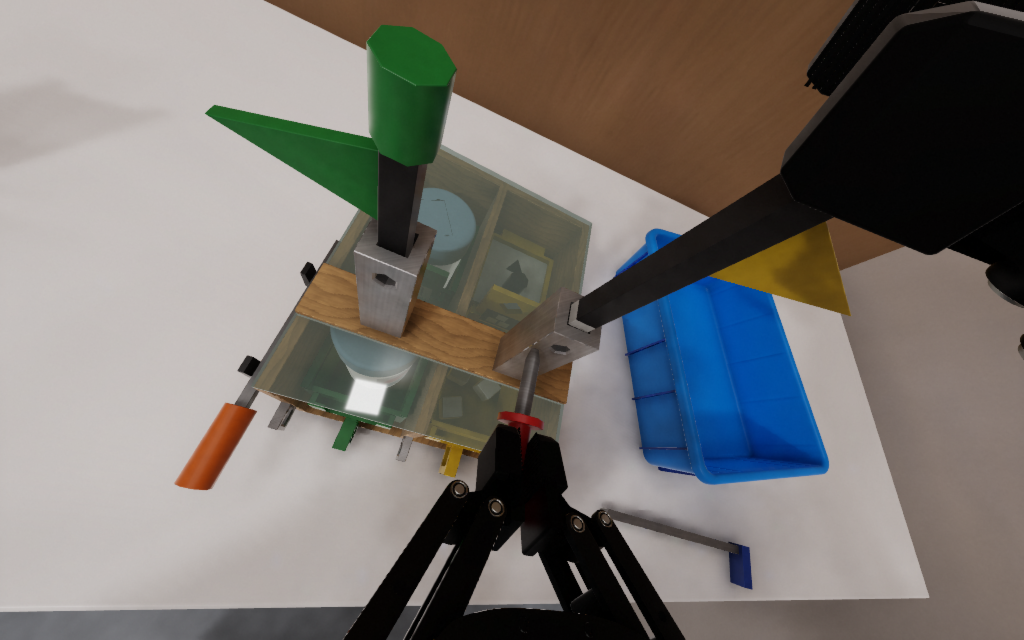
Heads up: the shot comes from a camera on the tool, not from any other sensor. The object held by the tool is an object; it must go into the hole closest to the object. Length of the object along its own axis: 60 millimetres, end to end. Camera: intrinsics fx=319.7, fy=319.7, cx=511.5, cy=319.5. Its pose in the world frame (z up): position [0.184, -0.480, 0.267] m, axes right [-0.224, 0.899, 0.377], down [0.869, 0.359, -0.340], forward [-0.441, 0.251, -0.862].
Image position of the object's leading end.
(534, 349)
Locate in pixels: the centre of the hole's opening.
(560, 349)
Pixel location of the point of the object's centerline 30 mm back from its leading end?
(519, 425)
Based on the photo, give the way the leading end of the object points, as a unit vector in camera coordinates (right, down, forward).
[0.21, -0.89, 0.40]
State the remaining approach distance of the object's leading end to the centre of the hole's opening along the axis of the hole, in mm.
1 mm
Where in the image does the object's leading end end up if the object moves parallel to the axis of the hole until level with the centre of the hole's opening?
(535, 346)
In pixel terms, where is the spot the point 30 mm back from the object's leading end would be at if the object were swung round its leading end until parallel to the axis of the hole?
(519, 424)
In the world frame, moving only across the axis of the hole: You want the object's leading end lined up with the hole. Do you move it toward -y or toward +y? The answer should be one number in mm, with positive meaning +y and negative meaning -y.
8
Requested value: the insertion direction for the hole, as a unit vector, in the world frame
[-1.00, 0.00, 0.00]
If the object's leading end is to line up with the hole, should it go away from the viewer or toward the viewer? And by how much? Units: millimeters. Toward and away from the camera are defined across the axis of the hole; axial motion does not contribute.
Toward, 1 mm
